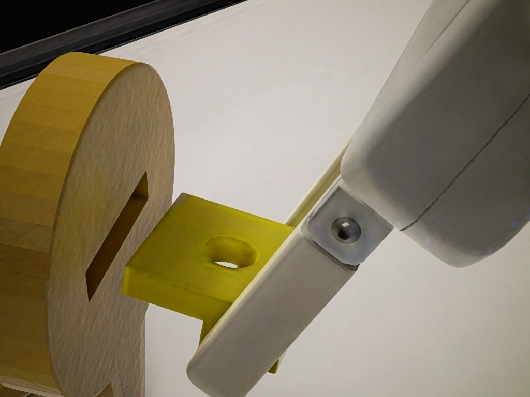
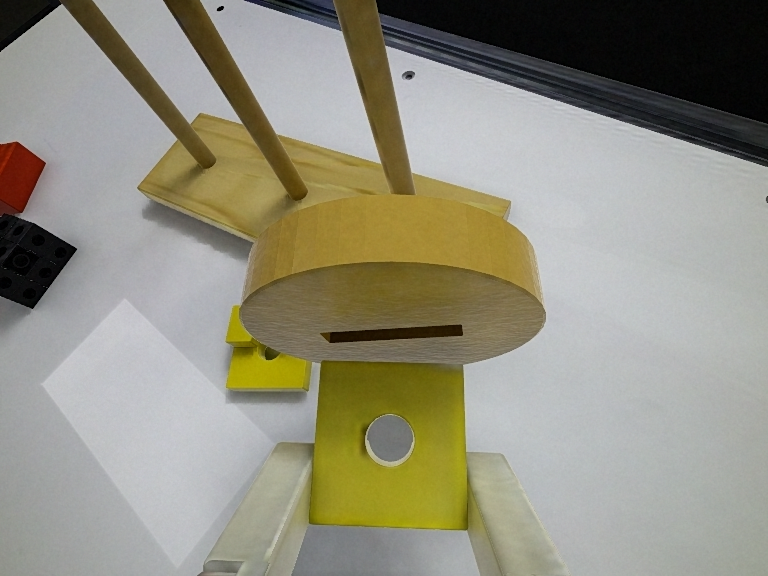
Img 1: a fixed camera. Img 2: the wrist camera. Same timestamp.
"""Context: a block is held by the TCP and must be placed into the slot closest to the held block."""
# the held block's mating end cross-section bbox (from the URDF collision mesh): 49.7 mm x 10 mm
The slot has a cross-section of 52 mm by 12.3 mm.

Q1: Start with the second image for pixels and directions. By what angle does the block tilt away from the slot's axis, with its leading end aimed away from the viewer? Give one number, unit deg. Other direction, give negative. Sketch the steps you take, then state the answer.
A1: If it were straight, the block would be seen about 75° from end-on
It's seen about 82° from end-on
Its rear end leans 82 - 75 = 7° away from the viewer, so its leading end points toward the viewer
So: -7
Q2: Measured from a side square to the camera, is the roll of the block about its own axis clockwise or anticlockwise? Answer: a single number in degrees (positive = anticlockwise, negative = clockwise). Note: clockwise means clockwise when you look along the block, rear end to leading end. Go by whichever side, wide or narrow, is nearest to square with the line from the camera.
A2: 1
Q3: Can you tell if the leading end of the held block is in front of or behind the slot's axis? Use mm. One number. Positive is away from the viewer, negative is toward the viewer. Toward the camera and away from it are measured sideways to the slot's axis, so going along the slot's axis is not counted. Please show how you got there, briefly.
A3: The second image: leading end at (391, 364), slot at (391, 334)
The first image: leading end at (152, 240), slot at (118, 233)
Let g be the gap along the axis, d the offset away from the second image's camera, and s the offset to the right in the second image
s ≈ 0.2 mm
In the second image it looks 10.6 mm out along the axis: 0.94 g + 0.33 d = 10.6
In the first image it looks 0.0 mm across the axis (down is positive): 0.85 d - 0.53 s = 0.0
Solving: g = 11.2 mm, d = 0.1 mm
So: 0.1
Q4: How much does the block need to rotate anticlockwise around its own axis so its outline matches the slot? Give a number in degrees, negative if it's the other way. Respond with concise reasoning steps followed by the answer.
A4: Across its leading end, its midline runs from (322, 362) to (461, 365)
Matched to the slot, that would run from (326, 364) to (462, 363)
So it's rolled about 11° clockwise
So: 11
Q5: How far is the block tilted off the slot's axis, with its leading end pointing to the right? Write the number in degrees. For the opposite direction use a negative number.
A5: 1
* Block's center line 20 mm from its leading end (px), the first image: (212, 259)
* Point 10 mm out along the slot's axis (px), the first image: (148, 239)
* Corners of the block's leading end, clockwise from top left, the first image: (182, 191), (177, 216), (119, 293), (123, 266)
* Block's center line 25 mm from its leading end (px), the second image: (390, 438)
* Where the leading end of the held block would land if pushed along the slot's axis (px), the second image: (391, 334)
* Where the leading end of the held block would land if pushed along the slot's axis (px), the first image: (119, 233)
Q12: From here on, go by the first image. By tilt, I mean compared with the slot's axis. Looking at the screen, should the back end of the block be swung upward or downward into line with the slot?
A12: upward
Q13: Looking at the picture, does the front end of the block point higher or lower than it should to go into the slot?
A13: higher
